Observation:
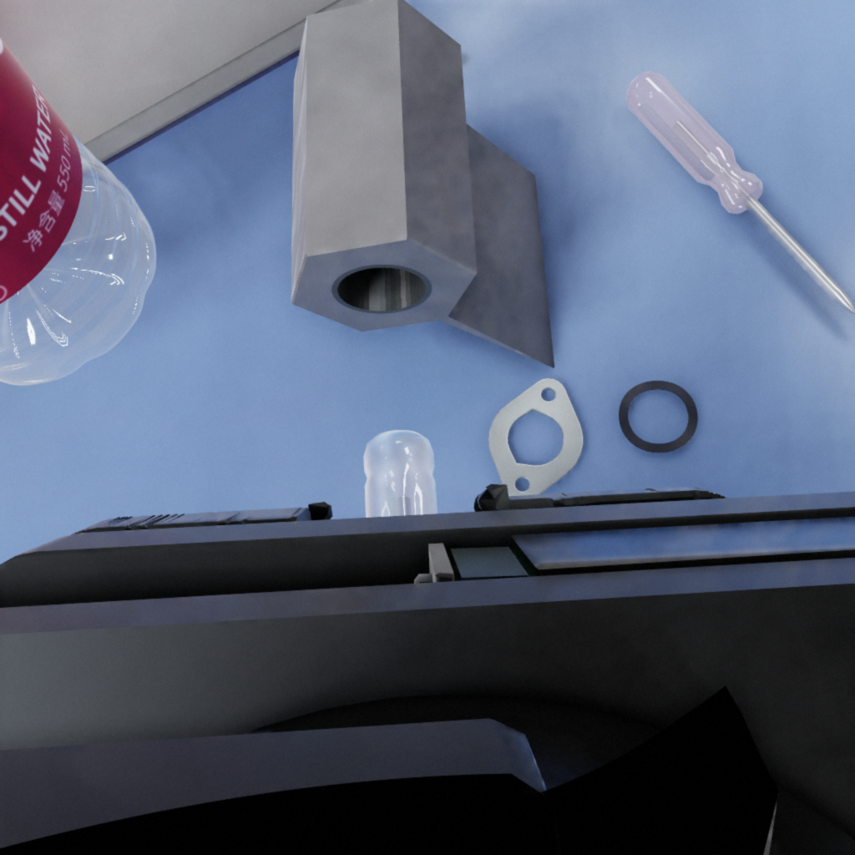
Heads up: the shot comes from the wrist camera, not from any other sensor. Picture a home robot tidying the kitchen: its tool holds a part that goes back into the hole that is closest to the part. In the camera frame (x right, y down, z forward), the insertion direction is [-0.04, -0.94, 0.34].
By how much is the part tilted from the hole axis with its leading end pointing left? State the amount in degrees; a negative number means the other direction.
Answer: 1
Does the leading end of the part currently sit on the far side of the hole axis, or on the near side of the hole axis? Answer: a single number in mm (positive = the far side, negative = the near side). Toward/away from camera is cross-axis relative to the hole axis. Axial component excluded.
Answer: -3.2
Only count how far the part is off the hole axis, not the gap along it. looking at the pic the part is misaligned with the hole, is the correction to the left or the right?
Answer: to the left
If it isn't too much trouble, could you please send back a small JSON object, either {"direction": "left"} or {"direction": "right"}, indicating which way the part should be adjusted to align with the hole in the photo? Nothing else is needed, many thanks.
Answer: {"direction": "left"}
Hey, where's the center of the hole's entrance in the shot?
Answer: [381, 290]
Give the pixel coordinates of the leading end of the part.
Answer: [397, 433]
